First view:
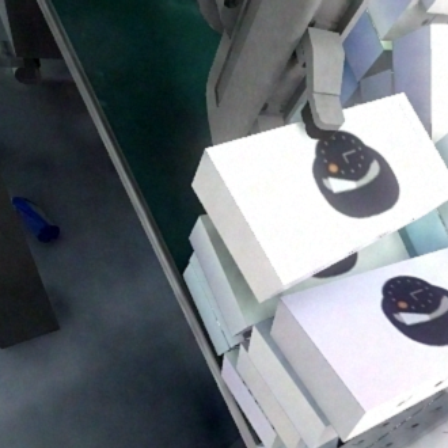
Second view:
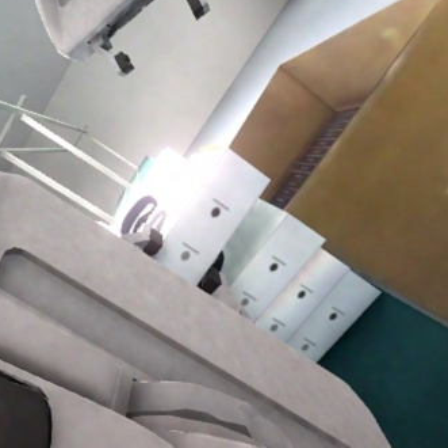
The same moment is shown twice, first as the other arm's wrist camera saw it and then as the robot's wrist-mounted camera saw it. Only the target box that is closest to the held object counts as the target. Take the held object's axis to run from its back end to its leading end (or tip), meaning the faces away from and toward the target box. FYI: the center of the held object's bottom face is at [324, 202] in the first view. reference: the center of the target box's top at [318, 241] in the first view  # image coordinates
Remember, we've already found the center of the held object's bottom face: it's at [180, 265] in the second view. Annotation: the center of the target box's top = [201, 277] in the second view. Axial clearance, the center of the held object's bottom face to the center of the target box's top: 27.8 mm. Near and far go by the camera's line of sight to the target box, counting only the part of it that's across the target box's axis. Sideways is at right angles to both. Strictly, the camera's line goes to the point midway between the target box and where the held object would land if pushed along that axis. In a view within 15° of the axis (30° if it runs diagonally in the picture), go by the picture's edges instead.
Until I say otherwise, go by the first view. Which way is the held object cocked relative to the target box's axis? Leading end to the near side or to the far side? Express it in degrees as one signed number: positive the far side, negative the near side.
1
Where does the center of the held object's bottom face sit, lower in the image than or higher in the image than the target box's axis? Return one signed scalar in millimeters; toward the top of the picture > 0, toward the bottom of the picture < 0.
18
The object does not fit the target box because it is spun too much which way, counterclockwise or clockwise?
counterclockwise
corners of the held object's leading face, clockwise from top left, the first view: [191, 185], [372, 126], [424, 215], [259, 303]
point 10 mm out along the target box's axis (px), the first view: [326, 235]
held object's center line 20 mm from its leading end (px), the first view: [340, 186]
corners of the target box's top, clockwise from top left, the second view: [242, 190], [288, 212], [149, 385], [147, 316]
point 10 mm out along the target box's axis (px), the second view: [191, 271]
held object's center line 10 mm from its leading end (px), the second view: [170, 258]
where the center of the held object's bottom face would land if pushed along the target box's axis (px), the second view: [209, 283]
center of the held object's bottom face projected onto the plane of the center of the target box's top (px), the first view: [304, 221]
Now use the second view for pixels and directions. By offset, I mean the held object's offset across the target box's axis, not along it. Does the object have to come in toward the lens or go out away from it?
out
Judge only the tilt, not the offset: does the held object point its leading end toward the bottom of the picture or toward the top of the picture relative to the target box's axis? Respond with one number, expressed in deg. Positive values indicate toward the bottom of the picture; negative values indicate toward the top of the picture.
1
